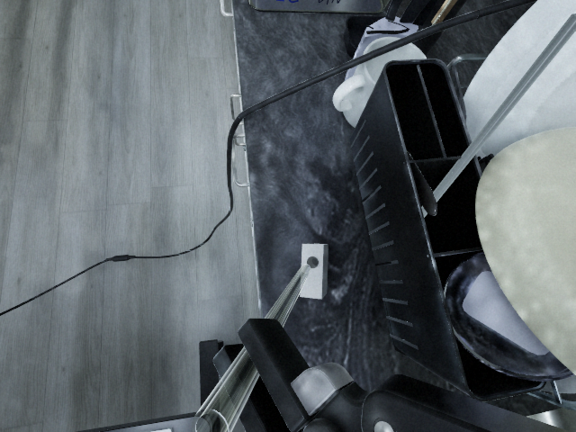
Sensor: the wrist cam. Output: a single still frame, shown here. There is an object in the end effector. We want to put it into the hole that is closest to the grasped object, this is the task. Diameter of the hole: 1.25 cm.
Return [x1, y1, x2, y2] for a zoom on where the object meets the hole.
[240, 220, 340, 320]
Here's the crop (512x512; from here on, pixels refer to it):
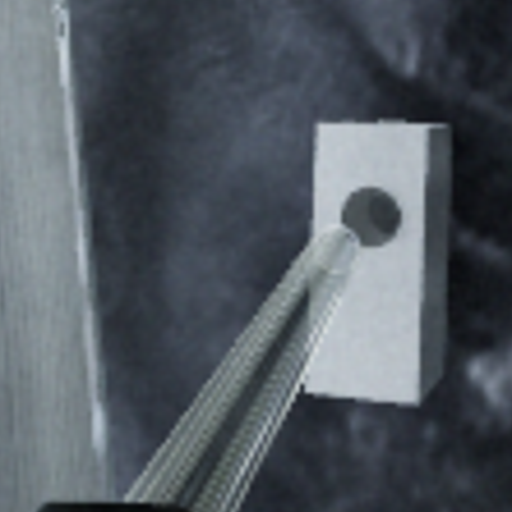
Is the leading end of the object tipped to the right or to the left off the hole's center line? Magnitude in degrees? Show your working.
Leading end at (336, 248)
50 mm back along its center line: (301, 308)
If it were straight, that would be at (267, 277)
The difference has a component of 32.7 px to the right
At about 5.95 px/mm, that's 32.7 / 5.95 = 5.5 mm
Its back end leans asin(5.5 / 50) = 6° that way, so its leading end points to the left
=> Left, 6 degrees
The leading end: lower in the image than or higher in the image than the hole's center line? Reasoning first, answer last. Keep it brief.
Leading end at (336, 248), hole at (370, 217)
Gap along the axis ≈ 10.2 mm
Pushed straight in, it lands at (347, 244)
Its miss has a component of 27.6 px toward the bottom of the picture
Scale that way ≈ 4.91 px/mm
Offset = 27.6 / 4.91 = 5.6 mm
=> Lower
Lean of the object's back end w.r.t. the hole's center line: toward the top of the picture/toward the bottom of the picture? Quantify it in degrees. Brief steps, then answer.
Leading end at (336, 248)
50 mm back along its center line: (301, 308)
If it were straight, that would be at (267, 277)
The difference has a component of 29.4 px toward the bottom of the picture
At about 6.2 px/mm, that's 29.4 / 6.2 = 4.7 mm
Its back end leans asin(4.7 / 50) = 5° that way, so its leading end points toward the top of the picture
=> Down, 5 degrees
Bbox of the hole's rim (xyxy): [340, 186, 401, 248]
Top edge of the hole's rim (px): (370, 186)
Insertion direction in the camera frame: [0.29, 0.09, 0.95]
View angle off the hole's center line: 12 degrees
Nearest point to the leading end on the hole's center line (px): (360, 221)
